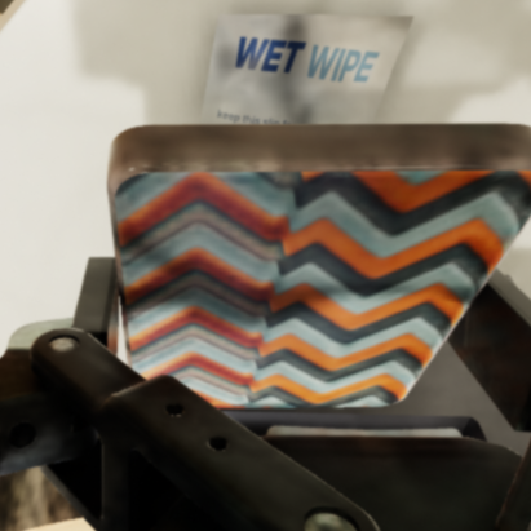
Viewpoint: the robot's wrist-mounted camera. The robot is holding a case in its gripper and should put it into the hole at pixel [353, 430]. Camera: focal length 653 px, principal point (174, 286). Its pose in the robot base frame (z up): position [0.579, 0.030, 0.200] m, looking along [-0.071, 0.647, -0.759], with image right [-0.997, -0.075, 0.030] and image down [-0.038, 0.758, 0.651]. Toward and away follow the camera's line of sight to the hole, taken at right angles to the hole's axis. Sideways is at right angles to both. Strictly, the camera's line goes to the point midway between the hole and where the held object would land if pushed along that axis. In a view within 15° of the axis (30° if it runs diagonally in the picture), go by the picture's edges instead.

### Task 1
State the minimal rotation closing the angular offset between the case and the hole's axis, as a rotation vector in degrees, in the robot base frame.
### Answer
[15, 0, -4]

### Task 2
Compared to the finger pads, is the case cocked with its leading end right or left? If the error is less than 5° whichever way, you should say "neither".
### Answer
neither

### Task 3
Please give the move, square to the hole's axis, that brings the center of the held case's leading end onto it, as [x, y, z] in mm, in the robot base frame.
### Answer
[-26.9, 0.0, 9.8]

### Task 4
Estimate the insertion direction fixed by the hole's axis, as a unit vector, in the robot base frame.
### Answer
[0.00, 1.00, 0.00]

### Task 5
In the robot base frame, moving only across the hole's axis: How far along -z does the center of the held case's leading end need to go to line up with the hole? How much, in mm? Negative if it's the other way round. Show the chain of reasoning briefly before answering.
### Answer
Move right ≈ 28.5 mm, along [-0.91, 0.00, 0.41]
Move to the far side ≈ 2.1 mm, along [-0.41, 0.00, -0.91]
z: 28.5 × 0.41 + 2.1 × -0.91 = 9.8 mm
=> -9.8

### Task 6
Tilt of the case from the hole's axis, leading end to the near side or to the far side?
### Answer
Far side

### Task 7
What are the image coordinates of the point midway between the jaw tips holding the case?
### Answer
(279, 273)

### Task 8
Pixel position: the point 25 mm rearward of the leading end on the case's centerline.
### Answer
(275, 352)

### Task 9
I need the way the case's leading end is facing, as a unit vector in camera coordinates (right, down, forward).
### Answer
[-0.01, 0.56, 0.83]

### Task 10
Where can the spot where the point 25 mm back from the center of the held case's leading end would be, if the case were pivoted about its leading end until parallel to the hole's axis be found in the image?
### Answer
(279, 333)

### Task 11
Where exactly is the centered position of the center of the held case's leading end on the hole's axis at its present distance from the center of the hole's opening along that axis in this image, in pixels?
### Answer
(358, 419)
